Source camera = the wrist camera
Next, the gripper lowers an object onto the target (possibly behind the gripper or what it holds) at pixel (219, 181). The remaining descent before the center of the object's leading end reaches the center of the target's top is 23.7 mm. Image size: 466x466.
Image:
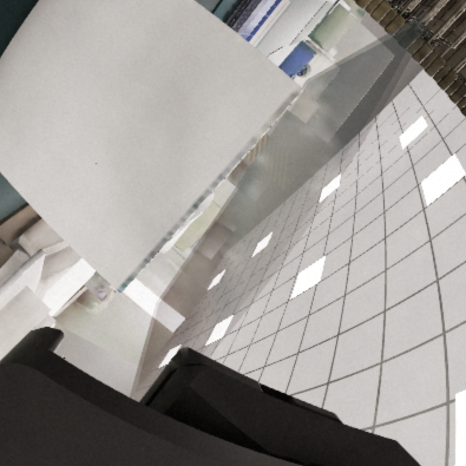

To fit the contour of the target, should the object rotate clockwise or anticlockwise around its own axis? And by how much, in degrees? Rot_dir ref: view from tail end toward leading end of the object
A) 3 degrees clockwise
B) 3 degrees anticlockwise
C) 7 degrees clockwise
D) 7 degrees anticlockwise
D

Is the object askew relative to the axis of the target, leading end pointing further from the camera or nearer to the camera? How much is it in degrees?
5 degrees nearer

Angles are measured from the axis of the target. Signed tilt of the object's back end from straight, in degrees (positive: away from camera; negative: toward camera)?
+5°
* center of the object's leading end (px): (241, 218)
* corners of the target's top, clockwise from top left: (282, 107), (305, 88), (118, 296), (176, 226)
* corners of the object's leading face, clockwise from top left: (306, 79), (426, 12), (114, 452), (156, 302)
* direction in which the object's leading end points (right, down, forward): [-0.83, -0.55, -0.07]
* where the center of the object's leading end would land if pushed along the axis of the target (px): (210, 191)
